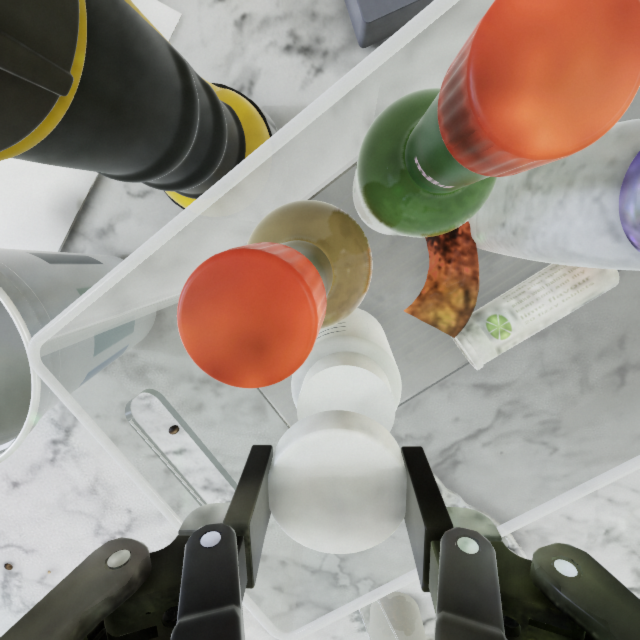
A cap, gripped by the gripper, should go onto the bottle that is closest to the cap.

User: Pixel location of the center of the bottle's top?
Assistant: (345, 411)

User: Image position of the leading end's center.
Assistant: (337, 469)

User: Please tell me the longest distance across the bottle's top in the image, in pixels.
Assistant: 99 px

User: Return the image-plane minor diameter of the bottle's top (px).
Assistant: 89 px

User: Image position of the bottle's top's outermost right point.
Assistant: (395, 414)

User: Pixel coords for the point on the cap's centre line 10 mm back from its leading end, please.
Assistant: (337, 488)

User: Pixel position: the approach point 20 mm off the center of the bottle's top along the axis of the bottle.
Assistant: (345, 437)

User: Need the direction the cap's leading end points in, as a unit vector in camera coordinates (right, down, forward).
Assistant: [0.04, -0.22, 0.97]

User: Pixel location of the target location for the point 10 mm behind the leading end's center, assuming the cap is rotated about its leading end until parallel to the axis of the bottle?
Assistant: (336, 488)

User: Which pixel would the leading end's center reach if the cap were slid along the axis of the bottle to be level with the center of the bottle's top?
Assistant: (339, 433)

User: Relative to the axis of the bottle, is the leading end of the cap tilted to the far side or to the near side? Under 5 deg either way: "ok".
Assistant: ok

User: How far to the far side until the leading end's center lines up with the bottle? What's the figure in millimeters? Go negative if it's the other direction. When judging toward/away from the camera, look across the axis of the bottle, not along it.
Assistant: -10

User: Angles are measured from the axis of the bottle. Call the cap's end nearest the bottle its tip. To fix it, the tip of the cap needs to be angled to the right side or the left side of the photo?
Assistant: It needs to be angled to the right side.
